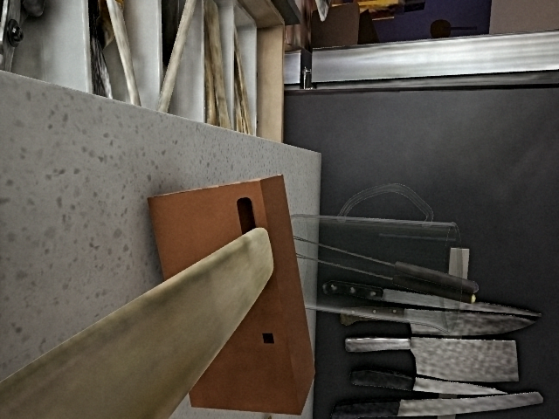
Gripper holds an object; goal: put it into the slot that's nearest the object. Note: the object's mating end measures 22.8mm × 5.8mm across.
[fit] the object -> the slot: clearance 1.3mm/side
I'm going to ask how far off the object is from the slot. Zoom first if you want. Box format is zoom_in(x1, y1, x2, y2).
zoom_in(120, 110, 350, 340)
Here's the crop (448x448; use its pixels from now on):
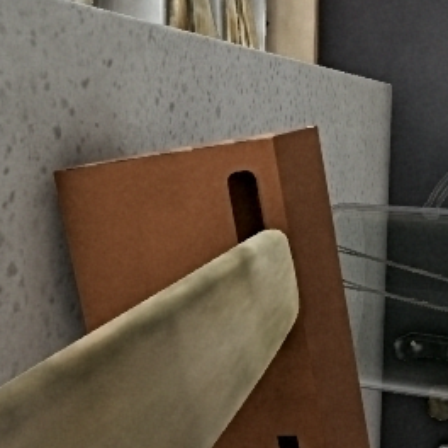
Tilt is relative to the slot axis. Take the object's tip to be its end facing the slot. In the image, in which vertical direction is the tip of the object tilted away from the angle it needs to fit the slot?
Down
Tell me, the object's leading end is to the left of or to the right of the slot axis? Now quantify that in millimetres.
right, 16.0 mm
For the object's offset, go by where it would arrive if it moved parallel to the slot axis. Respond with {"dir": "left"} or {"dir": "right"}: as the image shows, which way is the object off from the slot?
{"dir": "right"}
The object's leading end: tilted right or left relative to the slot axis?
left
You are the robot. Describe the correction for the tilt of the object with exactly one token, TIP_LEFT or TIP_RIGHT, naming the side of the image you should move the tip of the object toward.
TIP_RIGHT
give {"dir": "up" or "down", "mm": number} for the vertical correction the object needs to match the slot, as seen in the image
{"dir": "up", "mm": 8.1}
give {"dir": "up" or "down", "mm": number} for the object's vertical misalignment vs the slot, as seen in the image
{"dir": "down", "mm": 8.1}
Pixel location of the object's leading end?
(284, 269)
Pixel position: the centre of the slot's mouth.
(248, 218)
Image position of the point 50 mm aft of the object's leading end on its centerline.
(216, 335)
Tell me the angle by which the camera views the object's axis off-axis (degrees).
18°
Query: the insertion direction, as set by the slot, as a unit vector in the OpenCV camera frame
[0.30, -0.17, 0.94]
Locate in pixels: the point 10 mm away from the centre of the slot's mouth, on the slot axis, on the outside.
(232, 226)
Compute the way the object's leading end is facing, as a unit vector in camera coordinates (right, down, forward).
[0.19, -0.11, 0.98]
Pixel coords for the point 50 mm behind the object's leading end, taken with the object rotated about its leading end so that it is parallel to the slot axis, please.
(185, 349)
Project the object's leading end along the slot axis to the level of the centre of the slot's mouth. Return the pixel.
(305, 252)
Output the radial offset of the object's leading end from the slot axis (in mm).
18.0 mm
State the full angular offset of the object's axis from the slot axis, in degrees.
7°
